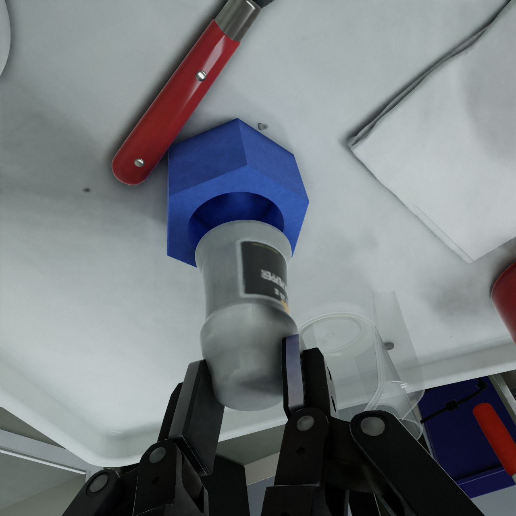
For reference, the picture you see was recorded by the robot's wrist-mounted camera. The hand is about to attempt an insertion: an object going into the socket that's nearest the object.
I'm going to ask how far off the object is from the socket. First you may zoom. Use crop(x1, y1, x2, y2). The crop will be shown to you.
crop(110, 130, 400, 420)
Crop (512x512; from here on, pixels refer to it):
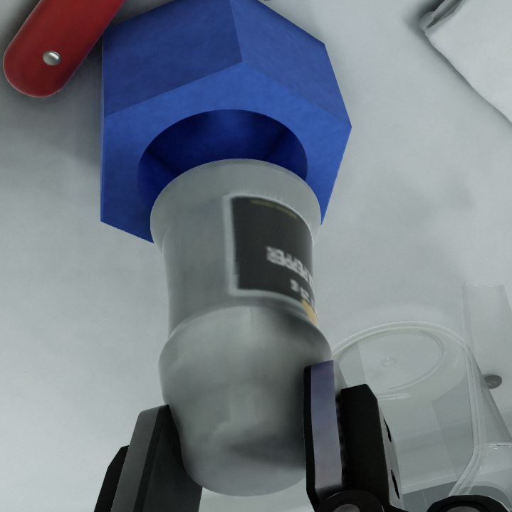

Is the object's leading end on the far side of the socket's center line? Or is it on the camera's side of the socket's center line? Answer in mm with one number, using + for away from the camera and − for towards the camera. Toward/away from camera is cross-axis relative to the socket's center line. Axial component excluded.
7

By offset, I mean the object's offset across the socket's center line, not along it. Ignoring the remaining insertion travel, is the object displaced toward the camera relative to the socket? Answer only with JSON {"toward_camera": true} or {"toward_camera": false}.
{"toward_camera": false}

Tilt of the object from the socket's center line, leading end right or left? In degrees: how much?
4 deg right

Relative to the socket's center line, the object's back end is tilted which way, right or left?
left
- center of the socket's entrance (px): (223, 177)
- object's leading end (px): (235, 219)
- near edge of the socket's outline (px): (212, 110)
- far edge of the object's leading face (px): (244, 273)
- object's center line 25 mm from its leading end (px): (240, 294)
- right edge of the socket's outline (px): (307, 163)
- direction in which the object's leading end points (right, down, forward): [-0.07, -0.73, 0.68]
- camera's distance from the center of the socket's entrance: 21.6 cm
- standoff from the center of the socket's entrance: 9 mm
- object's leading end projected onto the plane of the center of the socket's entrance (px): (231, 195)
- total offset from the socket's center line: 7 mm
